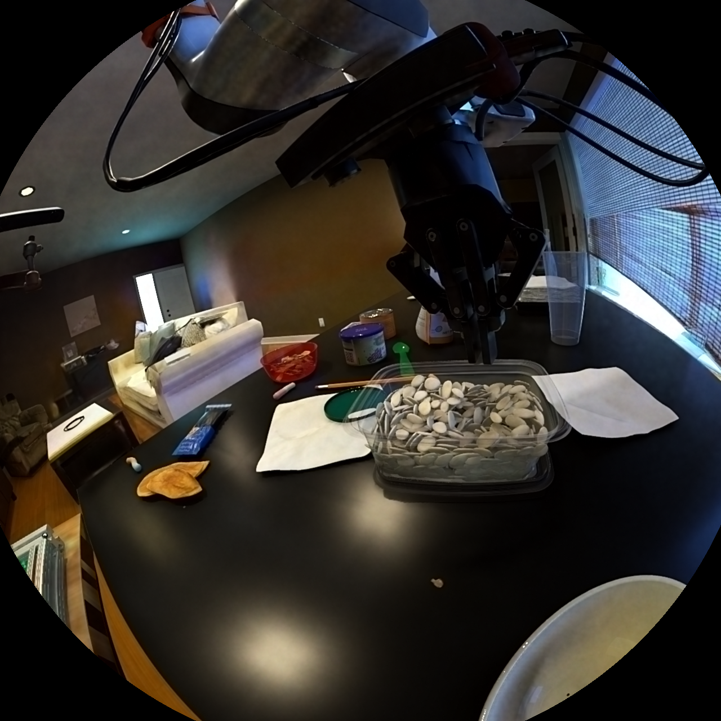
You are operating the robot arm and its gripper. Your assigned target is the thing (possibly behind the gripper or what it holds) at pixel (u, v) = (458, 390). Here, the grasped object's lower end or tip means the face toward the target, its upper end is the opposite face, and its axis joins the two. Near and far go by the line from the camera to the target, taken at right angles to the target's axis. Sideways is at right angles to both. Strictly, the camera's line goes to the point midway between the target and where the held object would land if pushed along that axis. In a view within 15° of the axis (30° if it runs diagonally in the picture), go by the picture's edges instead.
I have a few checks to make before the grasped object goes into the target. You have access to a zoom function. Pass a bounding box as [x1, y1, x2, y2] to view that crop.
[270, 120, 710, 560]
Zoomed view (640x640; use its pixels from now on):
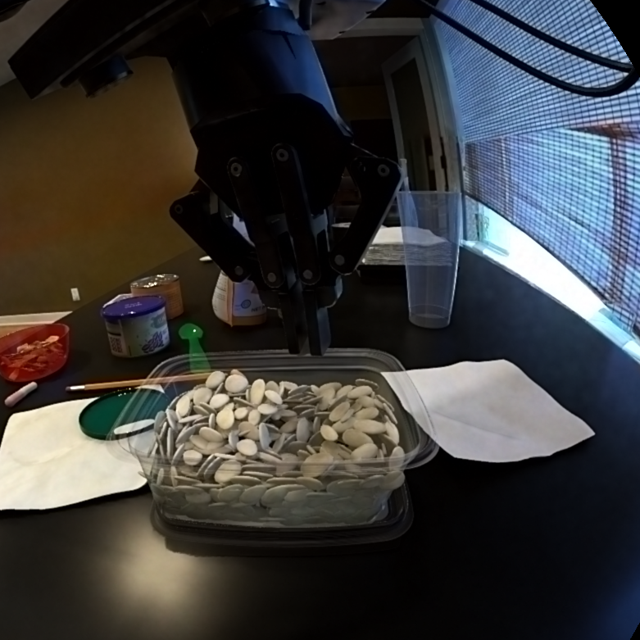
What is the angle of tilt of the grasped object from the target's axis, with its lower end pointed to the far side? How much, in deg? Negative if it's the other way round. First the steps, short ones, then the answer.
Lower end at (307, 347)
10 mm back along its center line: (302, 332)
If it were straight, that would be at (307, 330)
The difference has a component of 0.8 px to the near side
At about 0.63 px/mm, that's 0.8 / 0.63 = 1.3 mm
Its upper end leans asin(1.3 / 10) = 7° that way, so its lower end points to the far side
Answer: +7
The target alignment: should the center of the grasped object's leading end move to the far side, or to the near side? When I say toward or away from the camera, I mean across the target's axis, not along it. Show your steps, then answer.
Lower end at (307, 347), target at (274, 393)
Gap along the axis ≈ 31.9 mm
Pushed straight in, it lands at (307, 397)
Its miss has a component of 4.2 px to the near side
Scale that way ≈ 0.8 px/mm
Offset = 4.2 / 0.8 = 5.2 mm
Answer: far side
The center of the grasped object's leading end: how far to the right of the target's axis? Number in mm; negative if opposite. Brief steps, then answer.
Lower end at (307, 347), target at (274, 393)
Gap along the axis ≈ 31.9 mm
Pushed straight in, it lands at (307, 397)
Its miss has a component of 32.5 px right
Scale that way ≈ 1.62 px/mm
Offset = 32.5 / 1.62 = 20.1 mm
Answer: +20.1
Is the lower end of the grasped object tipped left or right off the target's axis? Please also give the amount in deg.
14° right
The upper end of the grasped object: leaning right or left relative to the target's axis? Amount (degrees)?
14° left
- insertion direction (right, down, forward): [0.18, 0.92, 0.34]
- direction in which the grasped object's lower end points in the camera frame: [0.44, 0.83, 0.34]
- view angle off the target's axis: 61°
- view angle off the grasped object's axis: 60°
